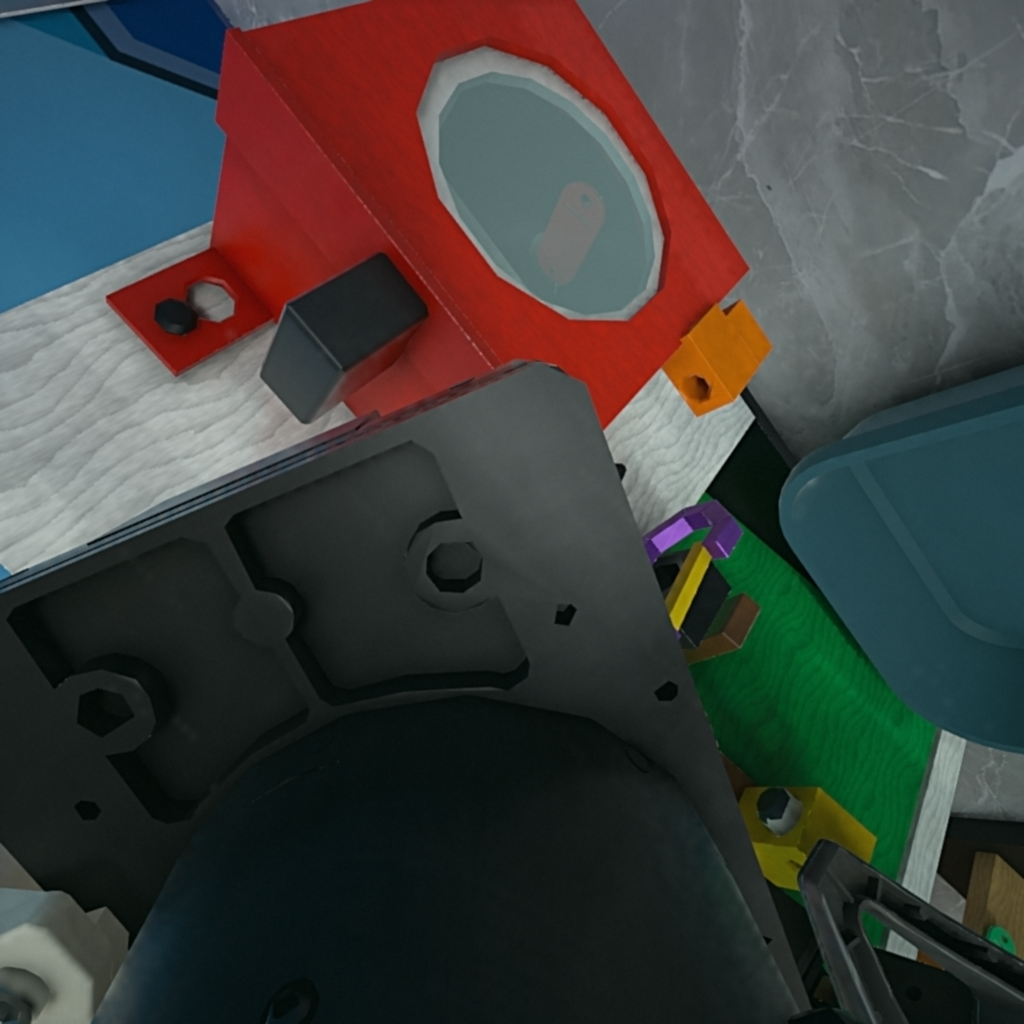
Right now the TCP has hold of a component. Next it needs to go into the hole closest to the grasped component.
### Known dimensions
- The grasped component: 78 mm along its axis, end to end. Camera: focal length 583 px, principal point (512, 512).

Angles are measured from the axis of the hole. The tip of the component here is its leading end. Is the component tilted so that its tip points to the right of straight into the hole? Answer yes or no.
yes
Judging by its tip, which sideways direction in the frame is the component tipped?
Right
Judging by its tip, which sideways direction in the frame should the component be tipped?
Left
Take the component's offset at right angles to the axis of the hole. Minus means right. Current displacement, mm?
1.7 mm
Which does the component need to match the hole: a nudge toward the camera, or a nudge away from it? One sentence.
It needs a nudge toward the camera.
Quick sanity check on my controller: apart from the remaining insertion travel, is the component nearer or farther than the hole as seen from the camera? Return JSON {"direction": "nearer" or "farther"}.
{"direction": "farther"}
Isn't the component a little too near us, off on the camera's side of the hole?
No
